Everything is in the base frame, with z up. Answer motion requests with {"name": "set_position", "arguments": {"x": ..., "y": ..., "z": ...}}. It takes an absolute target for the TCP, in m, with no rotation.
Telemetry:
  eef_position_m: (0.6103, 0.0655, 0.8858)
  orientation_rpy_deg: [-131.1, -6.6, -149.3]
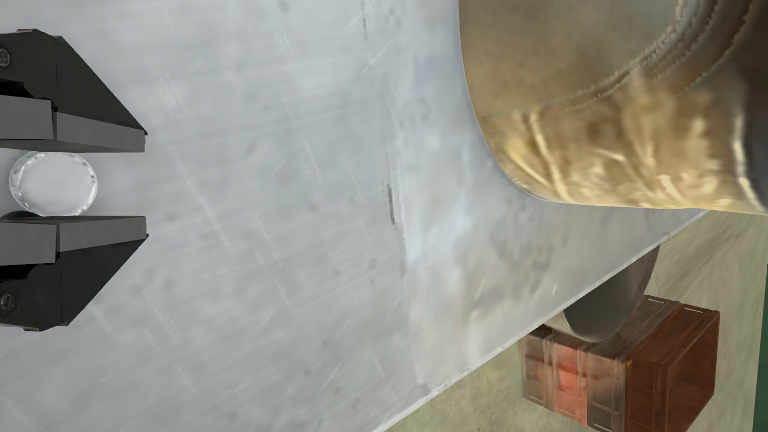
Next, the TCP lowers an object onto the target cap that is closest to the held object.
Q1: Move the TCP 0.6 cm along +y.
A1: {"name": "set_position", "arguments": {"x": 0.6103, "y": 0.0715, "z": 0.8858}}
